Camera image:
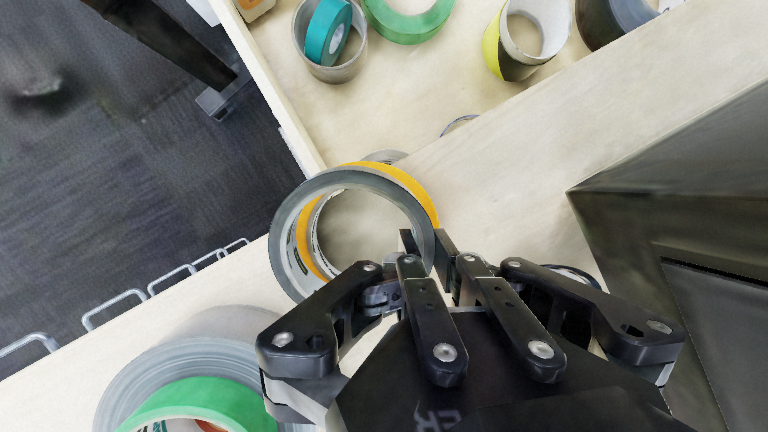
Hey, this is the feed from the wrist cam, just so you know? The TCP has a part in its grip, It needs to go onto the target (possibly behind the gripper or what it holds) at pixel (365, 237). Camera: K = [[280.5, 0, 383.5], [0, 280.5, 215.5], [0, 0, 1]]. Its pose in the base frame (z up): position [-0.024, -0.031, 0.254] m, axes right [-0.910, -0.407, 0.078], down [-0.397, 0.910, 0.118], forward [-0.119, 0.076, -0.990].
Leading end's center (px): [354, 238]
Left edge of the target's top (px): [287, 238]
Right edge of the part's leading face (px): [427, 237]
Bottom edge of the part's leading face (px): [356, 301]
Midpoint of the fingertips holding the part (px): [422, 243]
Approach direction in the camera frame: [-0.08, -0.12, 0.99]
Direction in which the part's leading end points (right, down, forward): [-0.06, -0.29, 0.95]
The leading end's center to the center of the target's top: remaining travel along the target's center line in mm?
Unclear from nearly end-on: probably 0 to 19 mm. A look from the side would settle it.
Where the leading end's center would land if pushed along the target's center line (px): [355, 234]
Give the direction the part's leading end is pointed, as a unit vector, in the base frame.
[0.05, -0.17, -0.98]
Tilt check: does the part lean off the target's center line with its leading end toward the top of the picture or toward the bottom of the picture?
Up
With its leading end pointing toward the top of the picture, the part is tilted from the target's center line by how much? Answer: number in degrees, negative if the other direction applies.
10
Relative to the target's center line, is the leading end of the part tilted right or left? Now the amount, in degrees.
Right, 1°
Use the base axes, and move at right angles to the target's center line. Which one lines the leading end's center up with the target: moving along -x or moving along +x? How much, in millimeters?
-x, 7.4 mm
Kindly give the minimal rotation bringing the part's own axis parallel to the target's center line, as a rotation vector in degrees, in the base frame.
[10, 3, 0]
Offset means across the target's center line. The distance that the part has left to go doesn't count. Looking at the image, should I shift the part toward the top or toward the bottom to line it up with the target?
Shift it toward the bottom of the image.
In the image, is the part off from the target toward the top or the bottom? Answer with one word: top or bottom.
top
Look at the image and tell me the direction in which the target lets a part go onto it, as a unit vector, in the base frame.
[0.00, 0.00, -1.00]
